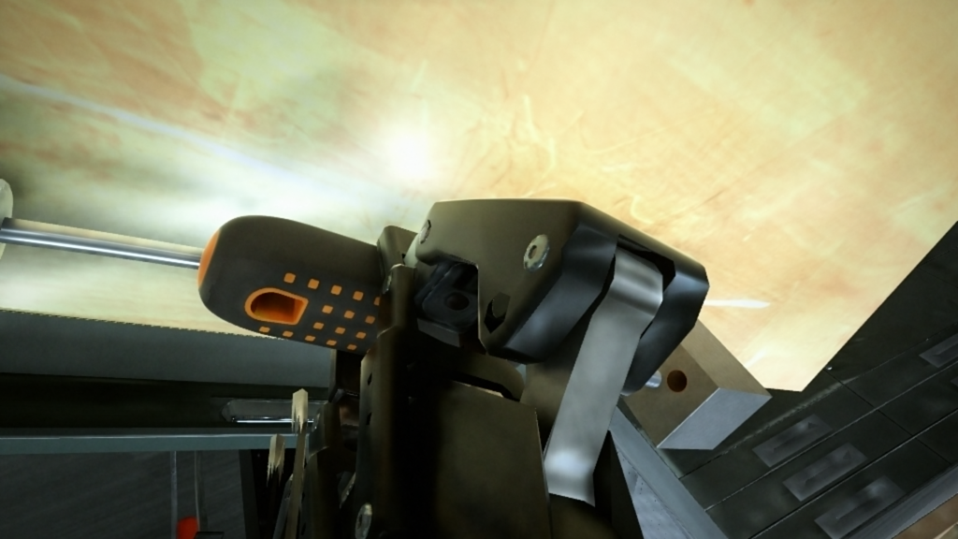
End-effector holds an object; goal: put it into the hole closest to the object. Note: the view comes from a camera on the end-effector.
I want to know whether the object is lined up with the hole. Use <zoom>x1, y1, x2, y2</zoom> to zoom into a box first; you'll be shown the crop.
<zoom>620, 330, 720, 430</zoom>
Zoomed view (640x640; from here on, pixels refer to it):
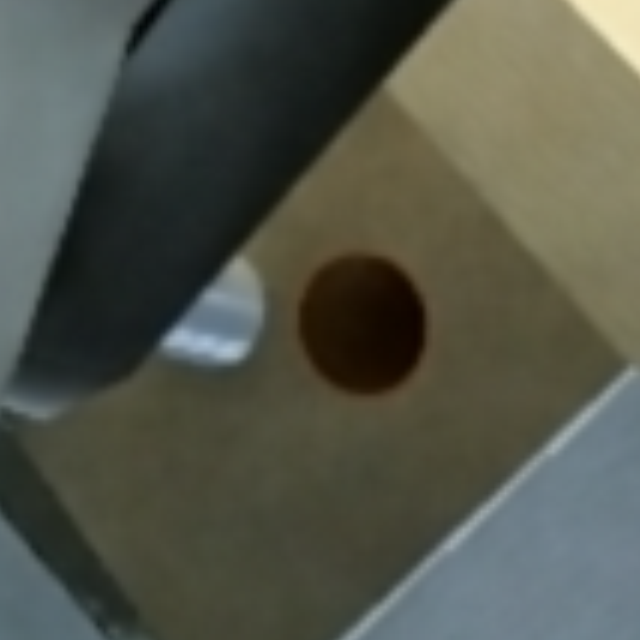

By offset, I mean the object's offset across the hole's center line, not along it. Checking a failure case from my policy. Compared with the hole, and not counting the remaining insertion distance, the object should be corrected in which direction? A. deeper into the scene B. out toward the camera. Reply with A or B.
A

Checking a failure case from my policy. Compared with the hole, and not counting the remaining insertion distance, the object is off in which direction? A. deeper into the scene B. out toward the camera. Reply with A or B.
B

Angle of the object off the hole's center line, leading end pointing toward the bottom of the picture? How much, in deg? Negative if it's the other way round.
4
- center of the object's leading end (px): (220, 309)
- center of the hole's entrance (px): (361, 323)
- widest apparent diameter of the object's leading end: 117 px
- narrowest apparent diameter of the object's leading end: 95 px
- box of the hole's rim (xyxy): [298, 254, 426, 394]
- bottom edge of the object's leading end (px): (211, 368)
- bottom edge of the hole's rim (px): (354, 394)
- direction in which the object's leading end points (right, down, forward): [0.82, 0.28, 0.49]
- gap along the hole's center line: 21 mm
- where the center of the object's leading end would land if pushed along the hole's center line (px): (386, 336)
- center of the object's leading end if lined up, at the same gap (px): (195, 296)
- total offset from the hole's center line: 2 mm
